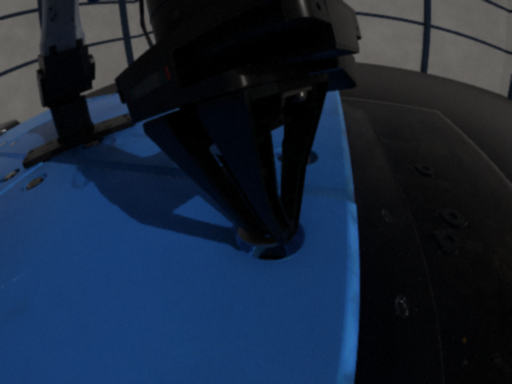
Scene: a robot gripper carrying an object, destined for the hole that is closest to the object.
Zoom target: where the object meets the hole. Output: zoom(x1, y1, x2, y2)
zoom(190, 200, 320, 330)
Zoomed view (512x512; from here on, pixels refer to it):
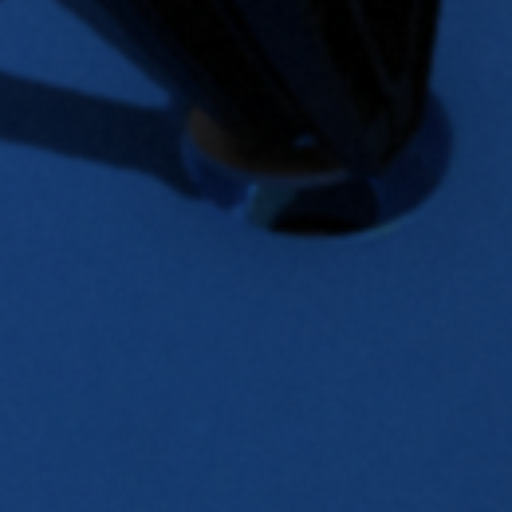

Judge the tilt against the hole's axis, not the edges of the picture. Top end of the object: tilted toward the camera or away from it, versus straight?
Away

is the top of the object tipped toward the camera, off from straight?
no

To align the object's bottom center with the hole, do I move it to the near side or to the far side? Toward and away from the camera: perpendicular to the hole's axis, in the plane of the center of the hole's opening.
far side

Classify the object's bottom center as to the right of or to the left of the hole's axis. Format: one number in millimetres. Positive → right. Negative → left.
-3

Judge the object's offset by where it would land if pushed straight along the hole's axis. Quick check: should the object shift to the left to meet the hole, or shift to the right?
It should shift to the right.

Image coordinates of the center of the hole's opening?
(316, 132)

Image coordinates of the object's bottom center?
(296, 128)

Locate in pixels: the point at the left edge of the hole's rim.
(181, 131)

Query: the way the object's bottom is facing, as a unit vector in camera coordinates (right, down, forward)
[0.06, 0.93, 0.37]

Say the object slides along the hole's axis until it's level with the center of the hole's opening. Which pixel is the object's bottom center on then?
(296, 156)
